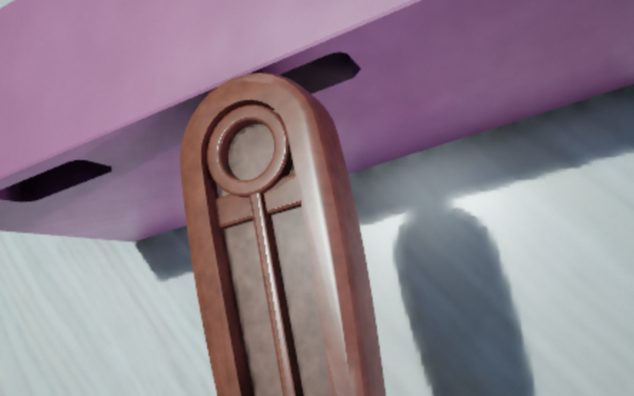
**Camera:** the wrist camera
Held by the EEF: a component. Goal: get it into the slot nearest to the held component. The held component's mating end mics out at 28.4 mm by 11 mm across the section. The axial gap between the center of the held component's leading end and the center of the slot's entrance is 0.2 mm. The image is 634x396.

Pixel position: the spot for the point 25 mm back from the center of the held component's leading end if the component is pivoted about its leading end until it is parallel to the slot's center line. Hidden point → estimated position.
(271, 215)
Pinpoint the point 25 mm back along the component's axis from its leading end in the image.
(268, 215)
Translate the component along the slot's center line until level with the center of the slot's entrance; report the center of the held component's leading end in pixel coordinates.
(245, 82)
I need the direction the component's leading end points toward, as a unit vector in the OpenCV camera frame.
[-0.17, -0.94, 0.30]
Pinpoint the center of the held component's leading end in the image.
(245, 83)
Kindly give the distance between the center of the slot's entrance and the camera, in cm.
10.9 cm
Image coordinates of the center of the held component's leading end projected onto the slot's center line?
(281, 91)
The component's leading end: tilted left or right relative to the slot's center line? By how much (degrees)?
1 degree right
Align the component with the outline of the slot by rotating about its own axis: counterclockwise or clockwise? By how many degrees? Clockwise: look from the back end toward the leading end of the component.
0 degrees
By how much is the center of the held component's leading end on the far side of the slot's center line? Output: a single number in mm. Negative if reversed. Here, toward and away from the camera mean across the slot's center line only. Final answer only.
-6.9
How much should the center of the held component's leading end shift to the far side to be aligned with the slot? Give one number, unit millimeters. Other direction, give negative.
6.9
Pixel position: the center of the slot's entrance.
(281, 90)
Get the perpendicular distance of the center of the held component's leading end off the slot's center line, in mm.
9.5
